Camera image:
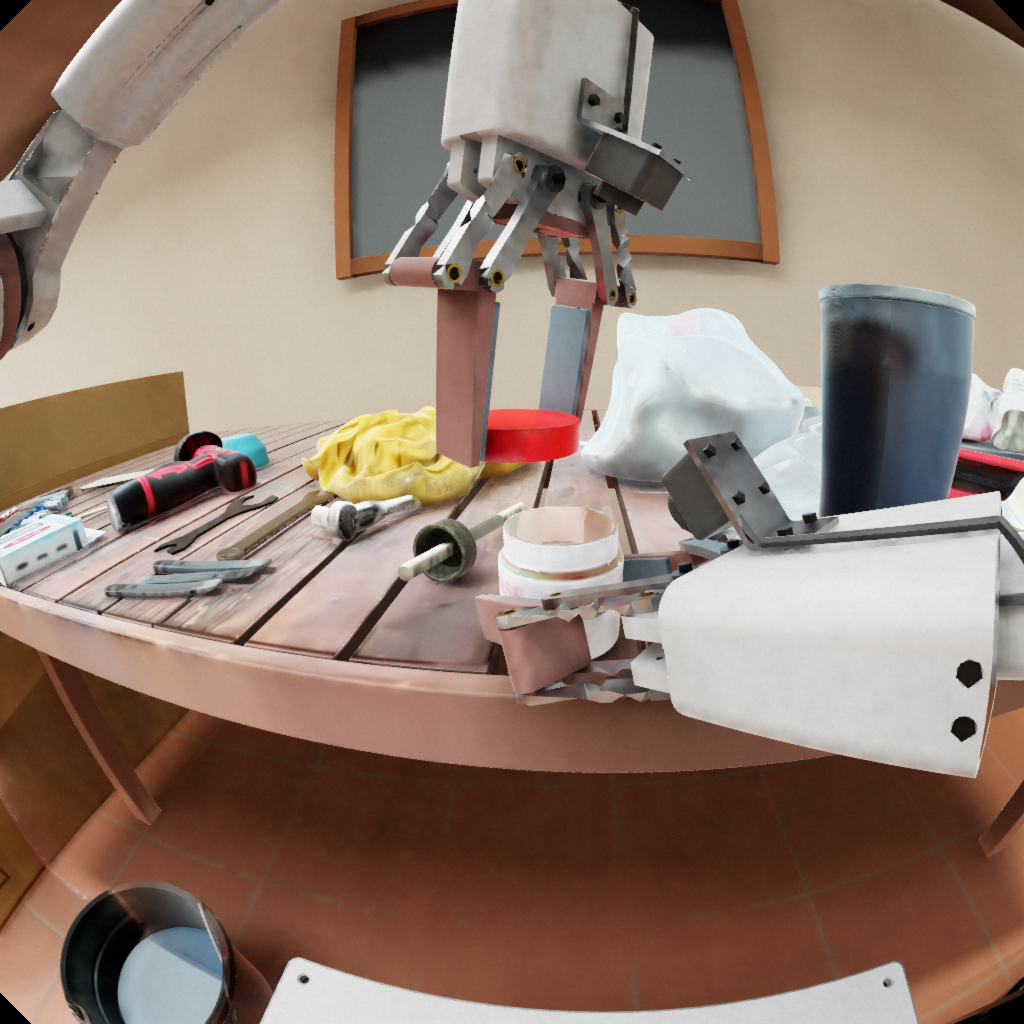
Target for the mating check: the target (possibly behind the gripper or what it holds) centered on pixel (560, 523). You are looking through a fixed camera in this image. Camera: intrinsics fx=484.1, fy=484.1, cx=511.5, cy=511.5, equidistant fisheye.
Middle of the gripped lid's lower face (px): [514, 446]
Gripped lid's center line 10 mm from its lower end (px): [514, 423]
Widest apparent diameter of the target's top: 115 px
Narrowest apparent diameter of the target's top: 40 px
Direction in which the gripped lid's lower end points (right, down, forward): [0.01, 0.94, 0.35]
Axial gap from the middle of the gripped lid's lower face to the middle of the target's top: 34.5 mm
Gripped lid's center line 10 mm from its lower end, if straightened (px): [513, 423]
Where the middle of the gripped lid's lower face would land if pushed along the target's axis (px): [517, 522]

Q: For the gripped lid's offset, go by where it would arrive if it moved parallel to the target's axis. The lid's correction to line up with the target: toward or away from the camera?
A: Toward

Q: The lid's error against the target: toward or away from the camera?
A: Away

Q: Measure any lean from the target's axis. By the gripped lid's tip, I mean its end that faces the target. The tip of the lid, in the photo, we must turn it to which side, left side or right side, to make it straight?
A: right

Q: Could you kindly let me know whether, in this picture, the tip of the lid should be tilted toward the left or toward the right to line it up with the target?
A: The tip should be tilted toward the right.

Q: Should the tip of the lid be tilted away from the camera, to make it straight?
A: No

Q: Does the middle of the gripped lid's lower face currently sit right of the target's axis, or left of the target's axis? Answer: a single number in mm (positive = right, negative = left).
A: -19.1

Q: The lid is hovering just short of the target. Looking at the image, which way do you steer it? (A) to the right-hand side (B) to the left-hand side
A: A
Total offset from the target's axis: 19.3 mm
